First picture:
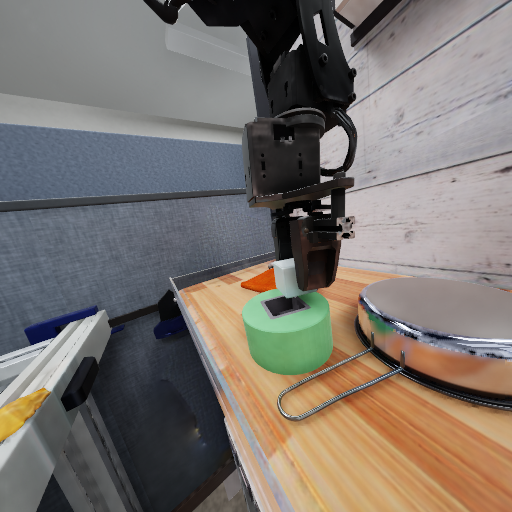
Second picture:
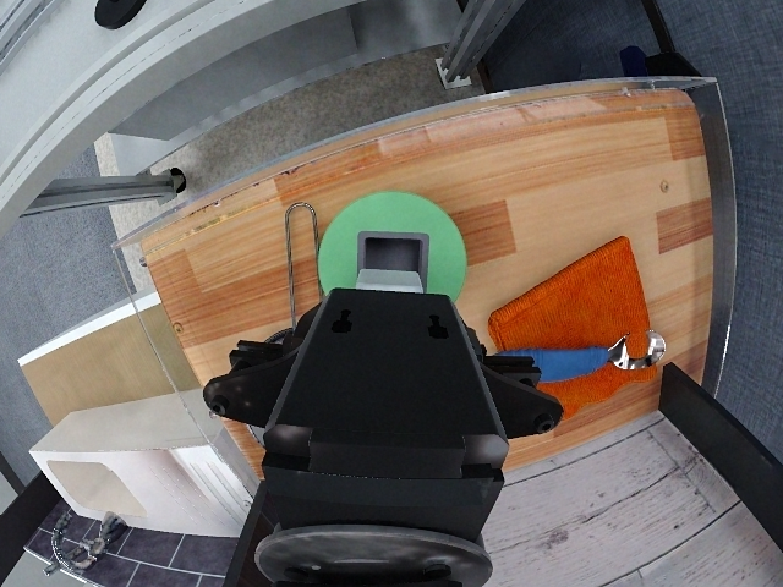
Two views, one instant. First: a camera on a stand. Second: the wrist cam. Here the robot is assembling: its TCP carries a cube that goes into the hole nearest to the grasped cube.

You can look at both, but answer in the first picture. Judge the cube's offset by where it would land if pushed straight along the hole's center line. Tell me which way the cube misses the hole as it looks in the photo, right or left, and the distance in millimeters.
Right, 11.1 millimeters
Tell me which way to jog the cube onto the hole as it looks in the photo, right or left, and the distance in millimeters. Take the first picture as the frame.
Left, 11.1 millimeters
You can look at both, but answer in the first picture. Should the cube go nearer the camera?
Yes
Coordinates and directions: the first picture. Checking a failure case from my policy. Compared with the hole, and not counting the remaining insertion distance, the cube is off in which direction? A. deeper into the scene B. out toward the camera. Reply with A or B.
A
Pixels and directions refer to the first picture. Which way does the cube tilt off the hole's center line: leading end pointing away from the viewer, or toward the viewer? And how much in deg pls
0 degrees
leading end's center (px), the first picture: (295, 289)
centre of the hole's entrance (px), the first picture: (283, 304)
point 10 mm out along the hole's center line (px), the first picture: (281, 292)
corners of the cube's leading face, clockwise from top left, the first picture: (275, 287), (302, 281), (317, 291), (286, 299)
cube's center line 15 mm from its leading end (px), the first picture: (293, 271)
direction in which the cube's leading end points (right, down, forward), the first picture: [0.16, 0.97, 0.19]
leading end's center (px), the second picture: (387, 297)
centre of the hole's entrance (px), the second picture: (392, 266)
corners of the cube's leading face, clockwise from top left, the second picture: (360, 267), (418, 271), (413, 325), (358, 321)
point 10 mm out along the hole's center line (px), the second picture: (392, 272)
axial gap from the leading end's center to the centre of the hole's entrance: 10.6 mm
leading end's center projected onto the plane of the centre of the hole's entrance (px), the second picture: (387, 290)
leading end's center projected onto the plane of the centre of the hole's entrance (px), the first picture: (296, 301)
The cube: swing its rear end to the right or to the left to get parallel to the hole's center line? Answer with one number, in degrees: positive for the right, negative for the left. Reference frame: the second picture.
0
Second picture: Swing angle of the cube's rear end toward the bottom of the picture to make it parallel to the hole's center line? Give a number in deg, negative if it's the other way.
-1
